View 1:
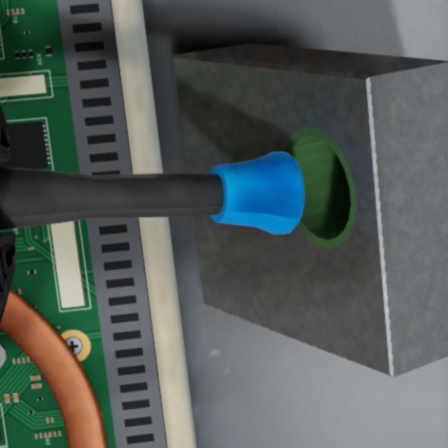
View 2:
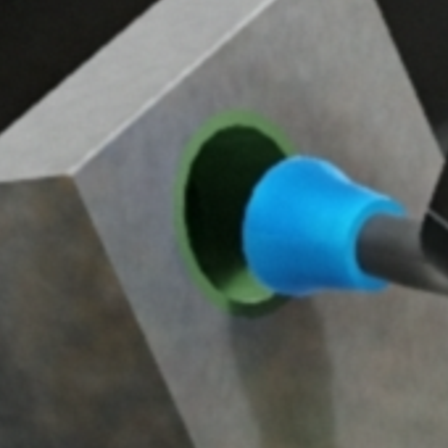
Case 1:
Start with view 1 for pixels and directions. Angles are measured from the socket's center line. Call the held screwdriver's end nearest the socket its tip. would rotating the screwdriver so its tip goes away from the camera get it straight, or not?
yes

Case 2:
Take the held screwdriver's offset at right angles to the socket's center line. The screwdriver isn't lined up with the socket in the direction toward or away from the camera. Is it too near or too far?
Too far

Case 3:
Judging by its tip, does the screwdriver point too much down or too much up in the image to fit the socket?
down

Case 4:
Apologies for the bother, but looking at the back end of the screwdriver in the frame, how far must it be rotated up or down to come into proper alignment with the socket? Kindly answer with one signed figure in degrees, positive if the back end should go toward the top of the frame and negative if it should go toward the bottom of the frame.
-11.8°
